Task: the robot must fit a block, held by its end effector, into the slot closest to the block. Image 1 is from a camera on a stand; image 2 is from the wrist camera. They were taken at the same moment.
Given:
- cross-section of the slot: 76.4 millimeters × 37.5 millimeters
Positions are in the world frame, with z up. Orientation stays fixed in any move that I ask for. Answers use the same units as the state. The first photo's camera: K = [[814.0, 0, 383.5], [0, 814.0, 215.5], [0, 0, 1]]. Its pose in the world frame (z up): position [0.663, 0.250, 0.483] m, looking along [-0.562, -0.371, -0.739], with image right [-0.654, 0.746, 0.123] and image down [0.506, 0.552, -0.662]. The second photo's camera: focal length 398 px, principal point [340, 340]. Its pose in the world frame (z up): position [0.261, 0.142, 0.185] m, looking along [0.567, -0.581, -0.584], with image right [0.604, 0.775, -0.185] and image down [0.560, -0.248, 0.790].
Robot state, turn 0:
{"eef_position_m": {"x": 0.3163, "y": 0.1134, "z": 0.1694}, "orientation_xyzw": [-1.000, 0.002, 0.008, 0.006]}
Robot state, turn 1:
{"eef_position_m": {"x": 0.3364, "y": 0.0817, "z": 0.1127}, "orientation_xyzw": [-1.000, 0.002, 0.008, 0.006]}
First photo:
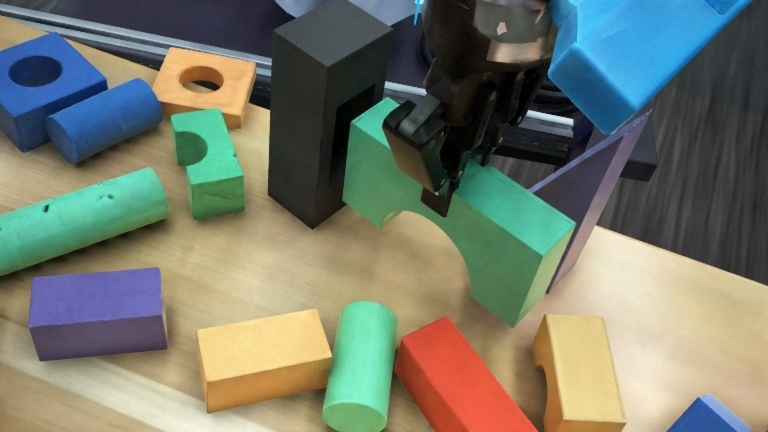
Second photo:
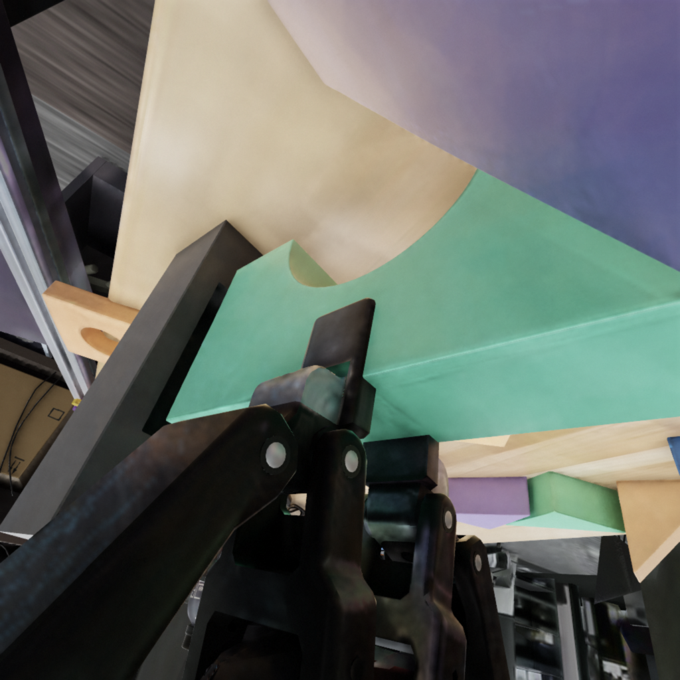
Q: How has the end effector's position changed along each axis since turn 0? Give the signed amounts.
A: {"x": 0.0201, "y": -0.0317, "z": -0.0567}
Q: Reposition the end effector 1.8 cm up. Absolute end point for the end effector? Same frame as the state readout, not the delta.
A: {"x": 0.3364, "y": 0.0817, "z": 0.1307}
